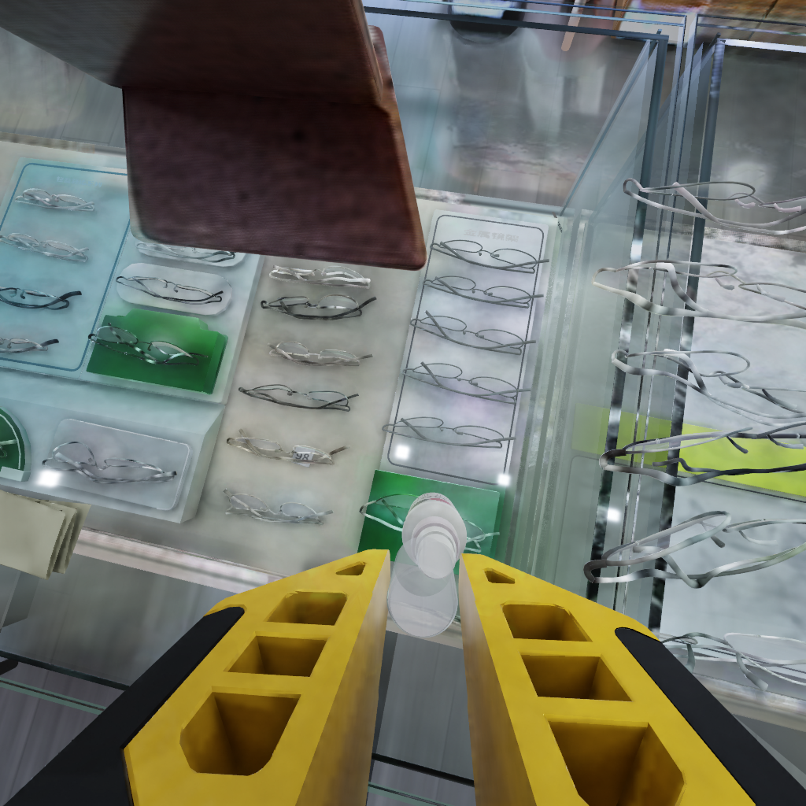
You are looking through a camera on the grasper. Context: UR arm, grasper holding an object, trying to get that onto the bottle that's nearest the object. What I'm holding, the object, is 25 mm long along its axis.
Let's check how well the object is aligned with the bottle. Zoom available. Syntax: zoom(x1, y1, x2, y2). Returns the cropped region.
zoom(320, 500, 470, 650)
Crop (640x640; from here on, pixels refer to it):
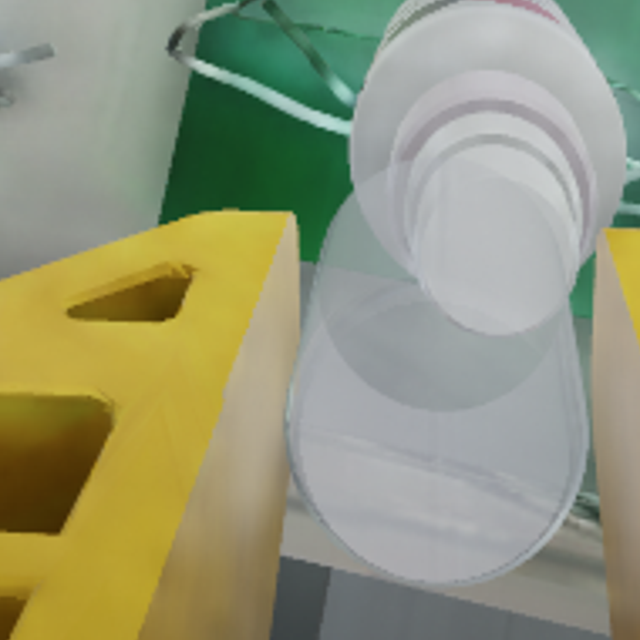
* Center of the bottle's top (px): (496, 255)
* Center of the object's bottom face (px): (440, 282)
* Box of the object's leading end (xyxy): [317, 156, 565, 410]
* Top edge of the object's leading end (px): (439, 156)
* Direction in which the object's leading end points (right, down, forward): [0.06, 0.09, 0.99]
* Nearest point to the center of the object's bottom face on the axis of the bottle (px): (502, 320)

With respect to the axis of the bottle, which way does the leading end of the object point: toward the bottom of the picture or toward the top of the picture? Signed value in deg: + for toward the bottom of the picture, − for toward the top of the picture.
-4

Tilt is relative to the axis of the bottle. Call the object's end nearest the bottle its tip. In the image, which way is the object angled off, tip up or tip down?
Tip up

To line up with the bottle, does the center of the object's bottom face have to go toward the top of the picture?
No

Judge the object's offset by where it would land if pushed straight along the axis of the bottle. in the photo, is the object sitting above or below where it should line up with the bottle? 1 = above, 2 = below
1
